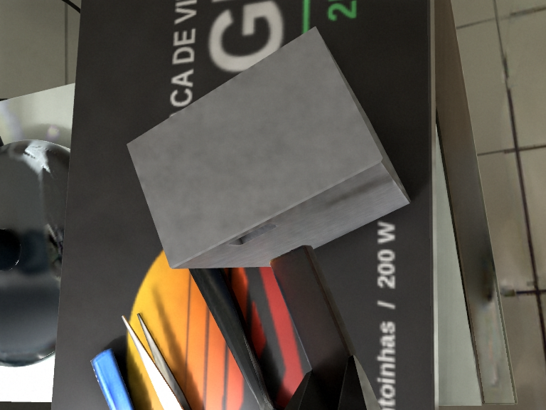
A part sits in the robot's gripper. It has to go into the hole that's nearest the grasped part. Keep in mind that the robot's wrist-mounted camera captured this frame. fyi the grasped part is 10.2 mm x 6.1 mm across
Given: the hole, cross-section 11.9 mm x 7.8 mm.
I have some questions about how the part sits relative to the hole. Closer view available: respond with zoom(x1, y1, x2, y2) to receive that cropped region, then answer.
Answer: zoom(170, 130, 450, 410)
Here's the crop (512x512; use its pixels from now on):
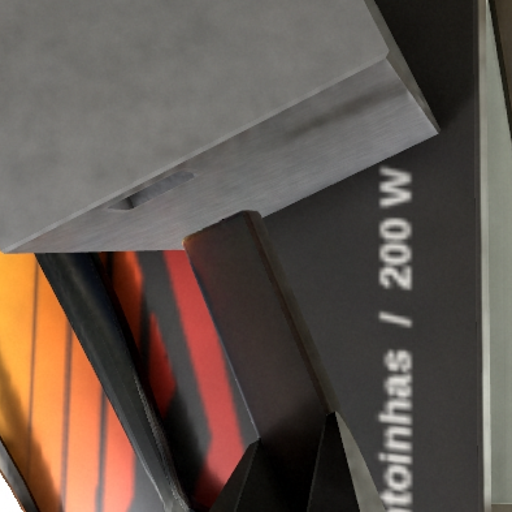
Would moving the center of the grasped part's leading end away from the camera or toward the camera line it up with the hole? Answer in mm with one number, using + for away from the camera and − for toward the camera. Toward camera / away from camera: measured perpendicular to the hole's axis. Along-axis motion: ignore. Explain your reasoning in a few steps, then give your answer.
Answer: Leading end at (219, 223), hole at (153, 191)
Gap along the axis ≈ 8.1 mm
Pushed straight in, it lands at (195, 168)
Its miss has a component of 4.5 px toward the camera
Scale that way ≈ 1.59 px/mm
Offset = 4.5 / 1.59 = 2.8 mm
So: 2.8
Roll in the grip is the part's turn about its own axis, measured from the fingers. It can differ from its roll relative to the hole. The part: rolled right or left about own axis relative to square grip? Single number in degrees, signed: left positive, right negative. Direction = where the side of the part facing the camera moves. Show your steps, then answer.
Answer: Across its leading end, its midline runs from (186, 238) to (252, 208)
Square in the fingers, that would run from (186, 238) to (252, 208)
So it's rolled about 0°
So: 0
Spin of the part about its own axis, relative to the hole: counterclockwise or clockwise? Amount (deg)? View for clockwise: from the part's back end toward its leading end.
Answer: counterclockwise, 2°
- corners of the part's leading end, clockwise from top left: (177, 238), (245, 207), (259, 208), (195, 238)
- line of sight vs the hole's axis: 78°
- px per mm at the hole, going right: 7.2
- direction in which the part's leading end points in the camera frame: [-0.37, -0.90, 0.25]
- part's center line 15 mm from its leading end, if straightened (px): (264, 330)
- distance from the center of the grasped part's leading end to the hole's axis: 7.1 mm
